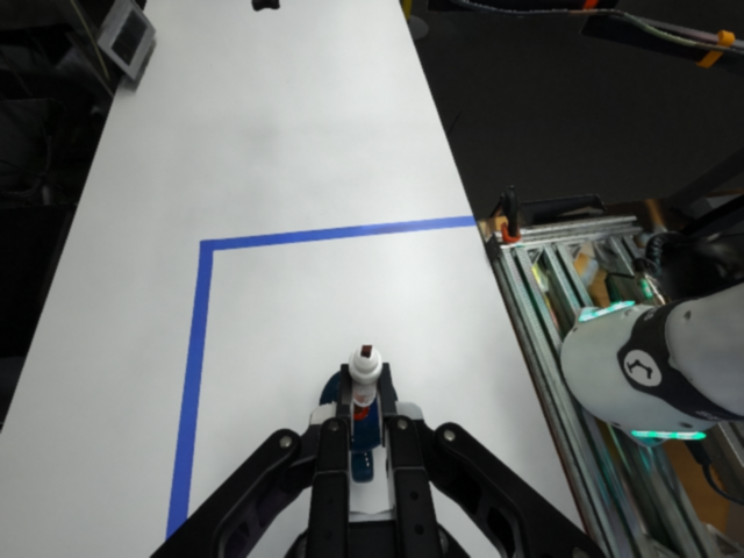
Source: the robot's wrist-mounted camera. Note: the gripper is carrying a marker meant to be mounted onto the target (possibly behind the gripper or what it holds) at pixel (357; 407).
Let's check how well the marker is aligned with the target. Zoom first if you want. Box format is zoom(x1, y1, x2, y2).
zoom(290, 340, 410, 460)
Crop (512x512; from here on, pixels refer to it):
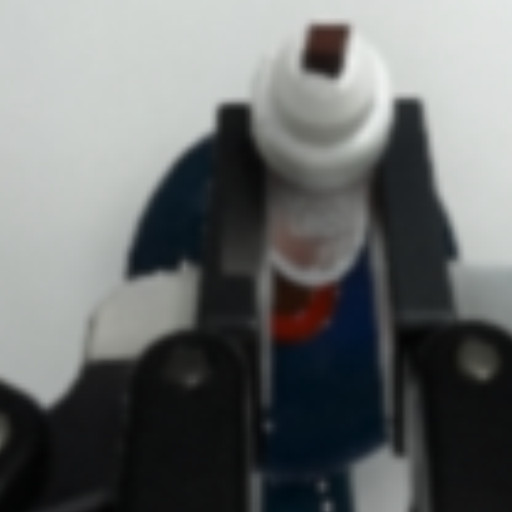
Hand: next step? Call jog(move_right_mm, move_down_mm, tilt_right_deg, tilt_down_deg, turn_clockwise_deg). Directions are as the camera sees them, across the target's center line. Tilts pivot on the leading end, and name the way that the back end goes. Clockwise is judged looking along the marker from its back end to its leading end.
jog(-4.9, 9.3, 0, 8, 0)
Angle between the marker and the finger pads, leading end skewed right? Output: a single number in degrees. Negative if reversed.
0
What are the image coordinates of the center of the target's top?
(287, 287)
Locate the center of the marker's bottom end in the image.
(314, 232)
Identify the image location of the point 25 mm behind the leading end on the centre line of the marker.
(316, 205)
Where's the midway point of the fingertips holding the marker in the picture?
(319, 161)
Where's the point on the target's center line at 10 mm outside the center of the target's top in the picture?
(286, 288)
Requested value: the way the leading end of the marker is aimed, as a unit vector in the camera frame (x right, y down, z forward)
[-0.04, 0.52, 0.85]
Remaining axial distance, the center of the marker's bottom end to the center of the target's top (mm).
Hard to tell from nearly end-on: probably 0 to 17 mm. A side view would help.
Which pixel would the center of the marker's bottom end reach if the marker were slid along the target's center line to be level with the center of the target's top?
(314, 233)
